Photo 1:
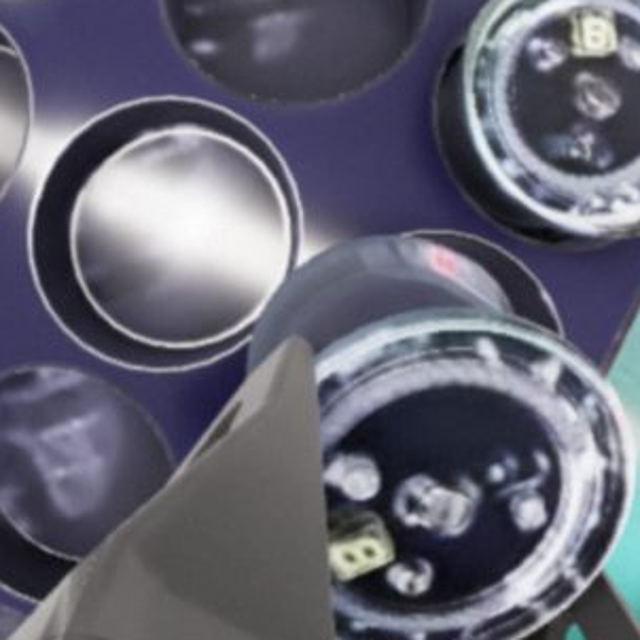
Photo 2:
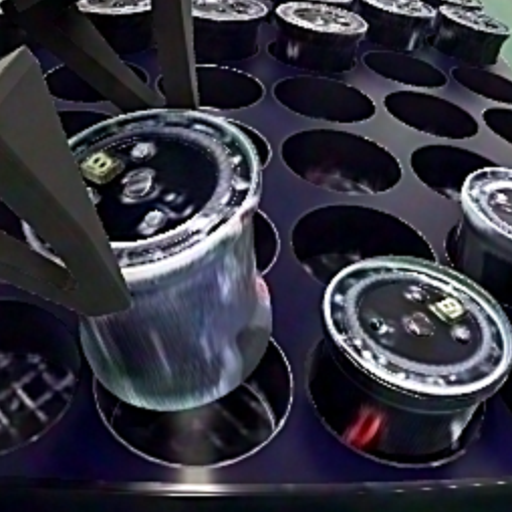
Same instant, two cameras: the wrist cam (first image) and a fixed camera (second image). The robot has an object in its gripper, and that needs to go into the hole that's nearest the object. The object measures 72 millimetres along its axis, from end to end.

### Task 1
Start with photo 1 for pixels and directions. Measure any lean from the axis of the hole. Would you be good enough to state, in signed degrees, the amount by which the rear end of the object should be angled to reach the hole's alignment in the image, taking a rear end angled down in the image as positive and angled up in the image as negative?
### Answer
-12°
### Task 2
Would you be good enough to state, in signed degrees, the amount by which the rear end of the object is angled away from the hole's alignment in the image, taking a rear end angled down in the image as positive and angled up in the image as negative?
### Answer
+12°
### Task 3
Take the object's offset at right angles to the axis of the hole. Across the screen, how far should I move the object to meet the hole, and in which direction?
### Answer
16.5 mm to the right
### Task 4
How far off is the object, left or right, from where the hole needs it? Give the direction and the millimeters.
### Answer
16.5 mm left
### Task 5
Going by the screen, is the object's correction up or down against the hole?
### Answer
The correction is down on the screen.
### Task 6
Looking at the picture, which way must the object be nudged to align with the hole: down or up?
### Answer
Down
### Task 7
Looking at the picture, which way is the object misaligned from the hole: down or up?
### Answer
Up
